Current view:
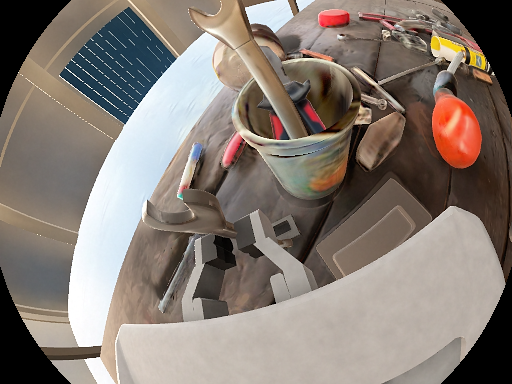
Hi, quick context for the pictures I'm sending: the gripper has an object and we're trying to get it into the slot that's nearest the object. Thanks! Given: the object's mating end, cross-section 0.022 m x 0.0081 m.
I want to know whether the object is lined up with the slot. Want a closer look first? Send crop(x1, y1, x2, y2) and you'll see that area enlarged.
crop(250, 200, 350, 300)
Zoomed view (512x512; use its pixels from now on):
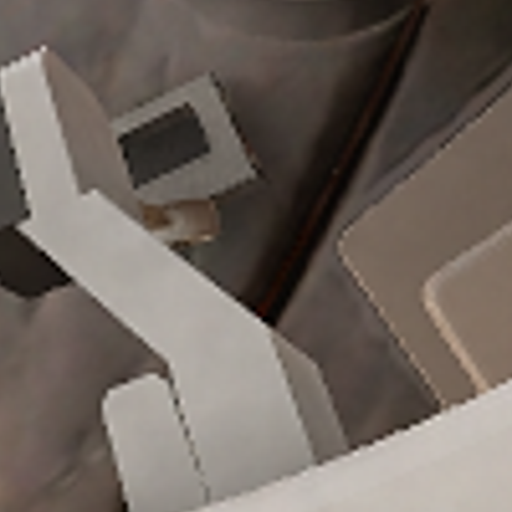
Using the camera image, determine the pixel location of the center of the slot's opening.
(150, 151)
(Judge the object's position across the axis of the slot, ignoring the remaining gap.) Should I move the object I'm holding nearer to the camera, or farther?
I should move it farther.
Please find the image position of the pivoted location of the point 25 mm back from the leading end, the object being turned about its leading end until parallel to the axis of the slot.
(151, 222)
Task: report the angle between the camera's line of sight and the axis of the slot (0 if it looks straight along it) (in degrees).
18°
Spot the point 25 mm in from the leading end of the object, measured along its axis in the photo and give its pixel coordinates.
(152, 223)
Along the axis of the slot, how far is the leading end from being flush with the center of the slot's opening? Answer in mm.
Unclear at this size: about 0 to 5 mm. A closer look would help.
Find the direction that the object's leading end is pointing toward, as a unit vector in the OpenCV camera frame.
[0.38, 0.33, 0.87]
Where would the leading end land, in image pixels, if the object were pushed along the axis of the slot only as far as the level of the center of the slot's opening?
(182, 231)
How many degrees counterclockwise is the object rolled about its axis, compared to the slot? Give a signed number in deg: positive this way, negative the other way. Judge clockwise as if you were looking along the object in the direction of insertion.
-9
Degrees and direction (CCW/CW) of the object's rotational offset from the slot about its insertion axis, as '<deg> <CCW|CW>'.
9 CW
